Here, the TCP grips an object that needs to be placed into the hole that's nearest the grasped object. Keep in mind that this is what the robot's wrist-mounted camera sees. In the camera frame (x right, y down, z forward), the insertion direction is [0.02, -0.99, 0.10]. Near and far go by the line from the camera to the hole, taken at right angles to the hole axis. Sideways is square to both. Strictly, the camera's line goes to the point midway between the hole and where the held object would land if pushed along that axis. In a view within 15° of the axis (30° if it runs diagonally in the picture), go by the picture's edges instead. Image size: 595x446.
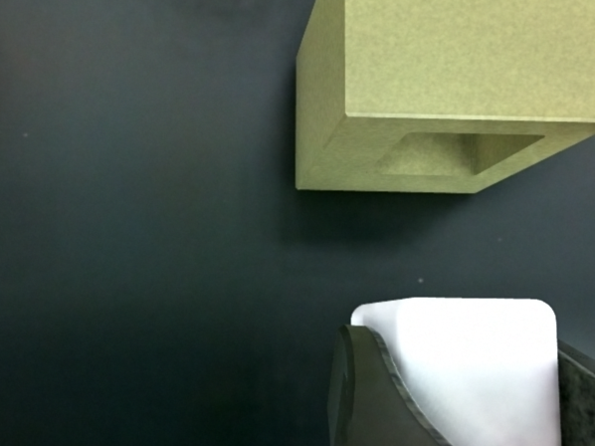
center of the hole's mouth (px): [445, 156]
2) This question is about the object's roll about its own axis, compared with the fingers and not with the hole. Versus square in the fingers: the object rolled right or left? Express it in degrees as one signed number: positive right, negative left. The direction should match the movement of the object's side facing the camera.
1
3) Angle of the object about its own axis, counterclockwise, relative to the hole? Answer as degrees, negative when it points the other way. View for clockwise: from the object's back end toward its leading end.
-1
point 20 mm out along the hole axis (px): [447, 243]
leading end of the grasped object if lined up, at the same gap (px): [448, 306]
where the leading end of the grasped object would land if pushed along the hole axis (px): [436, 125]
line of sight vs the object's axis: 88°
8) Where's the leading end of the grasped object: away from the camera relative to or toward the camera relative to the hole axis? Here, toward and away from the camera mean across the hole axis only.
toward
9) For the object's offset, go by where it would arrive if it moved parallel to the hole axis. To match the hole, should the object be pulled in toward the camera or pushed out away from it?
Pushed out
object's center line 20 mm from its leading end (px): [442, 410]
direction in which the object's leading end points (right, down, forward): [0.01, -0.99, 0.10]
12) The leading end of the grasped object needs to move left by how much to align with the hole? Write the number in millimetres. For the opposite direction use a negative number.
-1.6
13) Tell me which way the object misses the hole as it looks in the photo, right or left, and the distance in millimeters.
Left, 1.6 millimeters
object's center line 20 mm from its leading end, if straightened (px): [442, 410]
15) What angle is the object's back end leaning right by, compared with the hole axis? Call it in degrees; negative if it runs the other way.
0
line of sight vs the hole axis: 75°
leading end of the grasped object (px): [439, 302]
